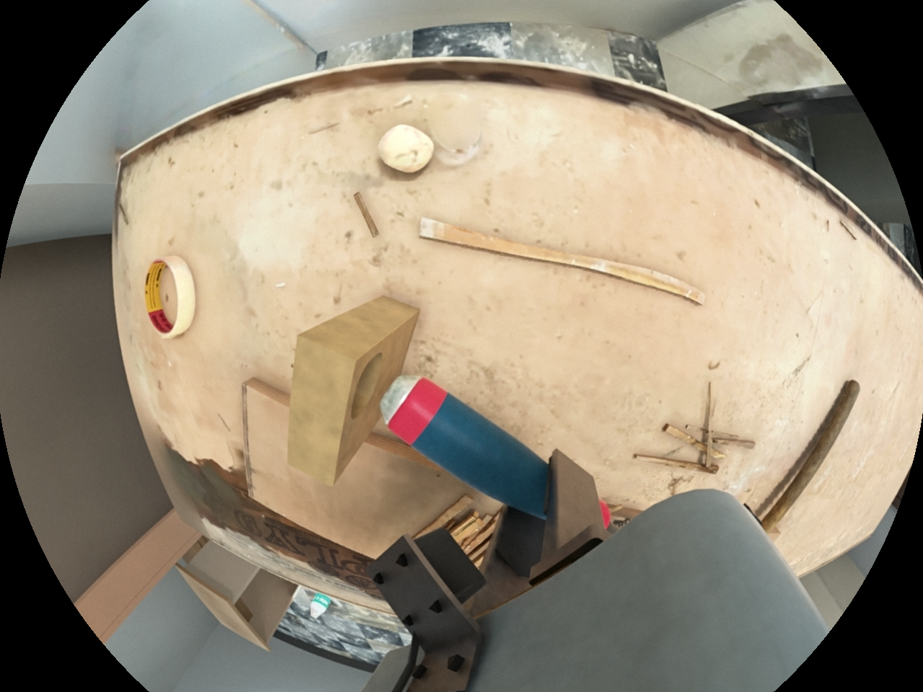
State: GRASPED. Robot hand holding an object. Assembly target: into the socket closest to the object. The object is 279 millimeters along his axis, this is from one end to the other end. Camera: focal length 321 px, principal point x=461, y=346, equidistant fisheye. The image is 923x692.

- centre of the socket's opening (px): x=367, y=385
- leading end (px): x=388, y=389
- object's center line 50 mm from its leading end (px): x=469, y=445
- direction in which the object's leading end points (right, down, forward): [-0.81, -0.59, -0.03]
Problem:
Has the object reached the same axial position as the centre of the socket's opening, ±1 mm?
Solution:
no
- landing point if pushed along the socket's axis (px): x=369, y=381
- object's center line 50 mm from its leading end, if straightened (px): x=481, y=425
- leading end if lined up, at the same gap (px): x=386, y=393
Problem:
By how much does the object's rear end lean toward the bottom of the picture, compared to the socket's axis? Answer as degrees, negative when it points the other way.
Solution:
13.9
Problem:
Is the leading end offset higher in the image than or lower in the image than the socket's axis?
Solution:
higher
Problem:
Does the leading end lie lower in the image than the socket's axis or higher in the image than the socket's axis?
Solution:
higher
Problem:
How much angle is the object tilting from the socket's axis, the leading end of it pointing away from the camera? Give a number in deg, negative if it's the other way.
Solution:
-6.4
